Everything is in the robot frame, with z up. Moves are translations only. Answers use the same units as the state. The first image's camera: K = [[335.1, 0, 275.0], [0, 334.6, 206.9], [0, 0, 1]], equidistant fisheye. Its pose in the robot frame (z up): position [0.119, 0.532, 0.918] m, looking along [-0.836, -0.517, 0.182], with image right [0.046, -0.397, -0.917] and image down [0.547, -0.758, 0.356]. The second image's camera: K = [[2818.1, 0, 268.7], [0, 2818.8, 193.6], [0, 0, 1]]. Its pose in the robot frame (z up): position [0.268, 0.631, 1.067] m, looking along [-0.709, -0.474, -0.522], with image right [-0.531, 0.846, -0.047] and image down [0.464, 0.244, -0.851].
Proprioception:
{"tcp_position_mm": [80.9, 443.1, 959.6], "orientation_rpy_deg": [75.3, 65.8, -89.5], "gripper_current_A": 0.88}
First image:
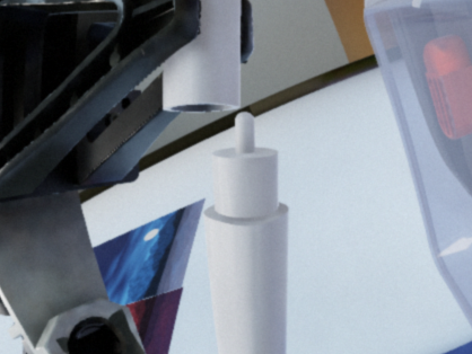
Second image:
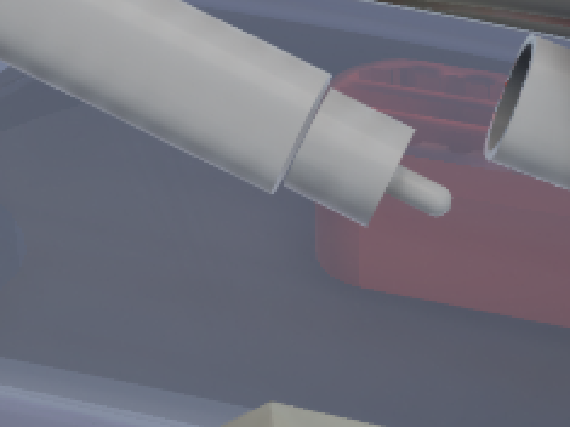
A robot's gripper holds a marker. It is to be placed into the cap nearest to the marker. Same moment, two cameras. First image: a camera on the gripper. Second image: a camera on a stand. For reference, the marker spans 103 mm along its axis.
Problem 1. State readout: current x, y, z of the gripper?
[80.9, 443.1, 959.6]
